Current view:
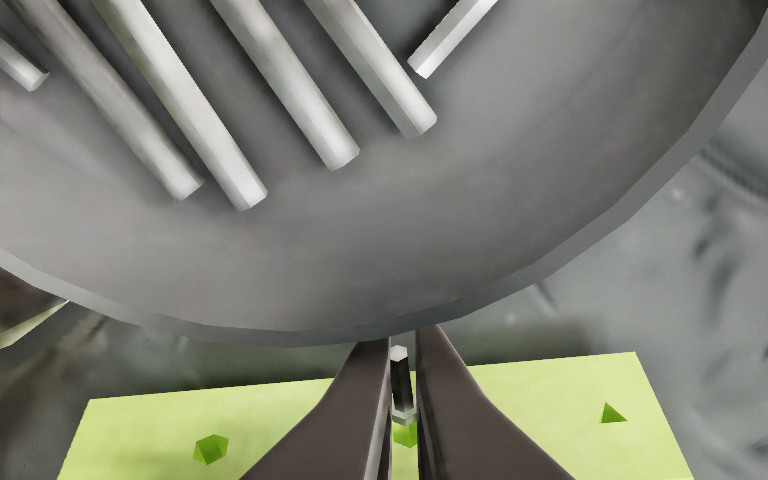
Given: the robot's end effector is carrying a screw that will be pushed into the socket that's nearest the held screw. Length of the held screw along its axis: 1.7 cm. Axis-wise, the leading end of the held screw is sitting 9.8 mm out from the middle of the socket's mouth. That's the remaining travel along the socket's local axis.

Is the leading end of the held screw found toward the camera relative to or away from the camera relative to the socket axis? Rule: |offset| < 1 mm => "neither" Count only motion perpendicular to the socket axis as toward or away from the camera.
Toward
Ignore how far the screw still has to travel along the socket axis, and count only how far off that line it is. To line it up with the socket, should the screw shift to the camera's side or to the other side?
the other side
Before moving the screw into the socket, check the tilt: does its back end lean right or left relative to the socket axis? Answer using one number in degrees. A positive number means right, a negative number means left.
-1.1
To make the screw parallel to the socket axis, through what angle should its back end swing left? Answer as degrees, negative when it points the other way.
-1.1
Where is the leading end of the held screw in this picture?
(405, 414)
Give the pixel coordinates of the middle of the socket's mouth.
(408, 432)
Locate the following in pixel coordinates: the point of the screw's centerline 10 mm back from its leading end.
(400, 378)
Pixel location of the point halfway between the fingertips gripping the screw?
(403, 342)
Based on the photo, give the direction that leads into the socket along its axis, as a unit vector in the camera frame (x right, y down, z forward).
[0.09, 0.79, 0.61]
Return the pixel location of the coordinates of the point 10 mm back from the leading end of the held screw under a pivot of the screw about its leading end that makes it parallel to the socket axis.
(401, 379)
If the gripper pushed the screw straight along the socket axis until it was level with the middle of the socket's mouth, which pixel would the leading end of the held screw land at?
(409, 445)
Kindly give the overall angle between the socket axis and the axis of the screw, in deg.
1.4
